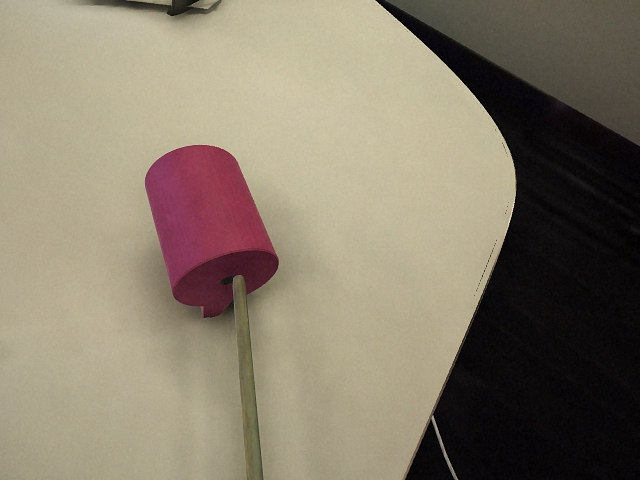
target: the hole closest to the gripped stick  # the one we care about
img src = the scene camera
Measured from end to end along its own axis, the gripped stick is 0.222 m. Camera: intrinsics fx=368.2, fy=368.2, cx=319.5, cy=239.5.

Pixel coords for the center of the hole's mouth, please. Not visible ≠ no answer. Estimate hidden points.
x=229, y=280

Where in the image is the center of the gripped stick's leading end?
x=238, y=276

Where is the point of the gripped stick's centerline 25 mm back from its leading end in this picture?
x=243, y=344

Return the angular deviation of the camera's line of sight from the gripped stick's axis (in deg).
66.1

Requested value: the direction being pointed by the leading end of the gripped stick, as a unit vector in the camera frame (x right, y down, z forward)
[-0.18, -0.87, 0.46]

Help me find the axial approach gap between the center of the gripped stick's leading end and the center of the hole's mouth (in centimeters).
0.24

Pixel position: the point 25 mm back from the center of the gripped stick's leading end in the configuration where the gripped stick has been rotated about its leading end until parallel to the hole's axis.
x=260, y=339

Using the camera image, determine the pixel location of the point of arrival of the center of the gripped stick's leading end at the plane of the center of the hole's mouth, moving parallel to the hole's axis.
x=236, y=271

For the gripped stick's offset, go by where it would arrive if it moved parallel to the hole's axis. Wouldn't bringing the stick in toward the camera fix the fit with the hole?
No

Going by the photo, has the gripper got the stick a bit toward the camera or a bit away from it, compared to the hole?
A bit toward the camera, 5.5 mm.

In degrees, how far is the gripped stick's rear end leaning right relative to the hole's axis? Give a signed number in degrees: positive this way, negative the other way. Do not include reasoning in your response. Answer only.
-13.3

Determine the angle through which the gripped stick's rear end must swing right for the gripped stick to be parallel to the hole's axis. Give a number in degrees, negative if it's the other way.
13.3

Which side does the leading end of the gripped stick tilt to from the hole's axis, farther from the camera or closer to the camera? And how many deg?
1.1° closer

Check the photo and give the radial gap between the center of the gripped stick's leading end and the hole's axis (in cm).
0.66
